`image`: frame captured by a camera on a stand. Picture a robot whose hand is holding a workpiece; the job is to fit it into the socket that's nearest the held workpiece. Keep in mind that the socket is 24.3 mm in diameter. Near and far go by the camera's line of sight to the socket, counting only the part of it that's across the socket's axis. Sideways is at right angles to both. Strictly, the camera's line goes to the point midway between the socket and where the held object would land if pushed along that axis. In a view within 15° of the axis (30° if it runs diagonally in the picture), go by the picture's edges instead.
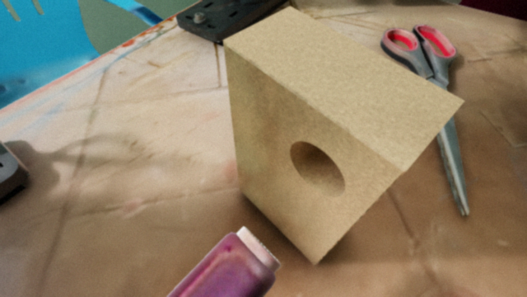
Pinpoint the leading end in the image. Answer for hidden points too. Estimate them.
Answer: (262, 244)
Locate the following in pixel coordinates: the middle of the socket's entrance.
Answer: (315, 169)
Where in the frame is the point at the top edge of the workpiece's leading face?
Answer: (244, 225)
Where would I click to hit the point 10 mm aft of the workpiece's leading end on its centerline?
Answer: (239, 270)
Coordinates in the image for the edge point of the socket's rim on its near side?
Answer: (328, 155)
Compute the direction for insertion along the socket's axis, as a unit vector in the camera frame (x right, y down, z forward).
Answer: [0.72, -0.56, 0.41]
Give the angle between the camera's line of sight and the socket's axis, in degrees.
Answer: 60.6
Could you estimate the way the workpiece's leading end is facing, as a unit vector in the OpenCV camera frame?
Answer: [0.70, -0.68, 0.23]
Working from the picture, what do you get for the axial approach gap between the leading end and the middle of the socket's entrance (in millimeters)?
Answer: 31
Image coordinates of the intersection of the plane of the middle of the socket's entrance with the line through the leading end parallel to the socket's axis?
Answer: (324, 183)
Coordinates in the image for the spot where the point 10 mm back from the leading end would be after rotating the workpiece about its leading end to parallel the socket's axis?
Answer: (237, 269)
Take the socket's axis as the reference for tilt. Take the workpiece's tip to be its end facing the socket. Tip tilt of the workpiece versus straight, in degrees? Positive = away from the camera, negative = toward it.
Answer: -12.0°
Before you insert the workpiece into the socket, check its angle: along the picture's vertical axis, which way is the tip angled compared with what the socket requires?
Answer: Up
